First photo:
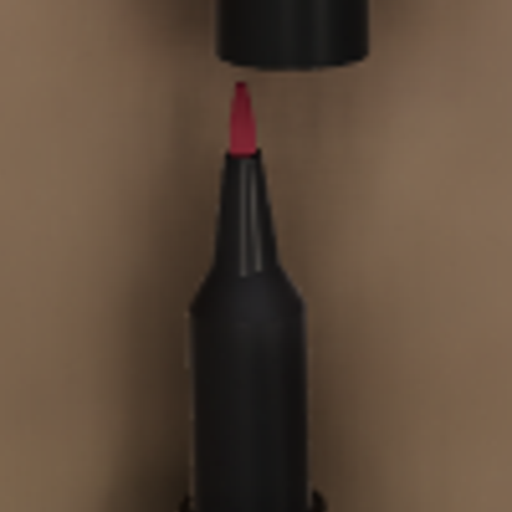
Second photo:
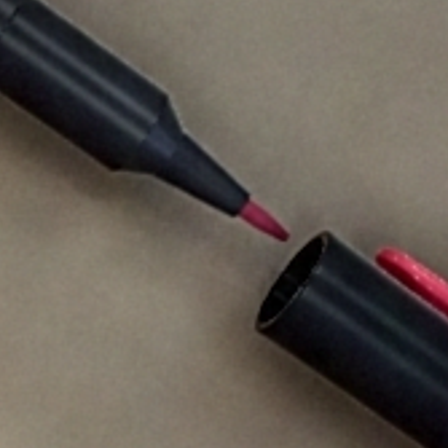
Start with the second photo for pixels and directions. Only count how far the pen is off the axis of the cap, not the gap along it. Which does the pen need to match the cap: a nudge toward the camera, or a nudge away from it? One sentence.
It needs a nudge toward the camera.
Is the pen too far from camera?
Yes
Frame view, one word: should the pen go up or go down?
down
